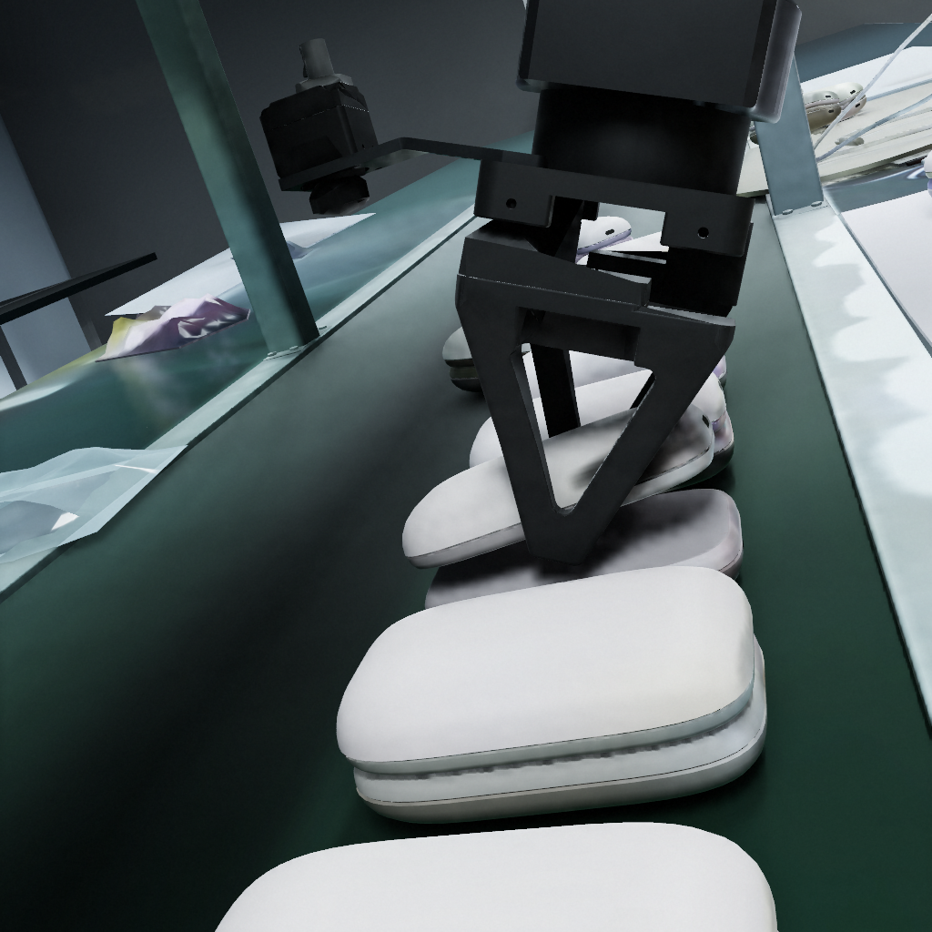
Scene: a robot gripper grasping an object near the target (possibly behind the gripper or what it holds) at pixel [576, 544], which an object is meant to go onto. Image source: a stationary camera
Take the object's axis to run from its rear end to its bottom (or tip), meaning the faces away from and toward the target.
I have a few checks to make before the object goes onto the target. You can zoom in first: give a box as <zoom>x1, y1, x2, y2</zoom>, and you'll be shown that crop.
<zoom>390, 300, 910, 820</zoom>
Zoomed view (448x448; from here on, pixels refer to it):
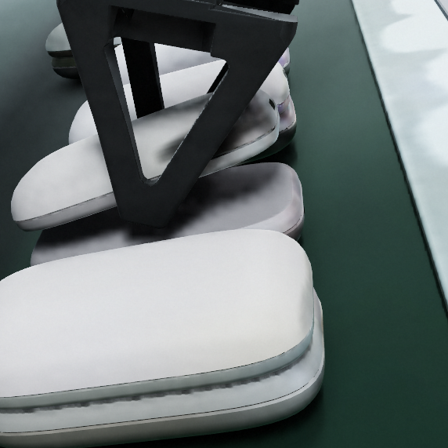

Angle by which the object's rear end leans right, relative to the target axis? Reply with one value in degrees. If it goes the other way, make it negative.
-5

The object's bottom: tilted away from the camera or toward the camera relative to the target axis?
toward

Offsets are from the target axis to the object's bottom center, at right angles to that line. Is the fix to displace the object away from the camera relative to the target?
No
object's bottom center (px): (151, 176)
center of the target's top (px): (161, 210)
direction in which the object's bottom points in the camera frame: [0.39, 0.91, 0.13]
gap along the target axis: 12 mm
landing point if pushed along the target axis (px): (160, 207)
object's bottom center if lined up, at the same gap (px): (151, 179)
